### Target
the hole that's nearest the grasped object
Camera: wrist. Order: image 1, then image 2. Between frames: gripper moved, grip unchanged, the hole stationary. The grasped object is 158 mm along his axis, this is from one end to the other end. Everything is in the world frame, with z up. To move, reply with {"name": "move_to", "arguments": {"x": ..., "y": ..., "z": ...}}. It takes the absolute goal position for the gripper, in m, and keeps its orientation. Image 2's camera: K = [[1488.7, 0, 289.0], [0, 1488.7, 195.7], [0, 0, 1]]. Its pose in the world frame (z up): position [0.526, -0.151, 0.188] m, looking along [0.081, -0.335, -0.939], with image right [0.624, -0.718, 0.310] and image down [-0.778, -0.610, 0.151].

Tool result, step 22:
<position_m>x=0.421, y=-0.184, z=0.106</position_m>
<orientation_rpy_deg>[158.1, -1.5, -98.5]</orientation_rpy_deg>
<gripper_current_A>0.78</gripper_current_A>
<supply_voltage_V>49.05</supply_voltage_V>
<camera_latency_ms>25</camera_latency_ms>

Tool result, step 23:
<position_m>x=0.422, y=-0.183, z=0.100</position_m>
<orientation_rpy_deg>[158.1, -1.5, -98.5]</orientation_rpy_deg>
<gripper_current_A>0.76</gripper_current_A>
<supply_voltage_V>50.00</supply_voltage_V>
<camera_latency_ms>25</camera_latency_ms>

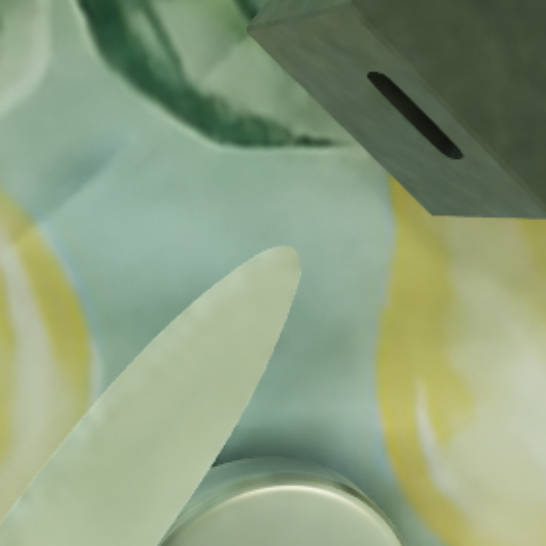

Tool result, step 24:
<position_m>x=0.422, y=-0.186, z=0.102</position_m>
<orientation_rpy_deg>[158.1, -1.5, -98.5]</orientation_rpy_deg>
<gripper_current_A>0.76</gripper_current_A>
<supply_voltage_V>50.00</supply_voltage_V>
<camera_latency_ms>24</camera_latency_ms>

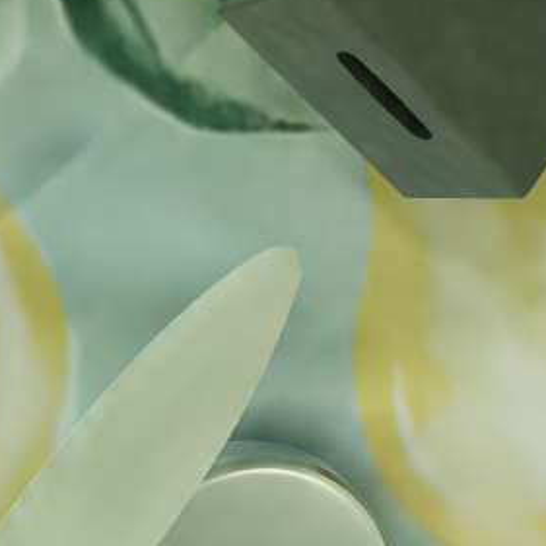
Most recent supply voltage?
50.00 V
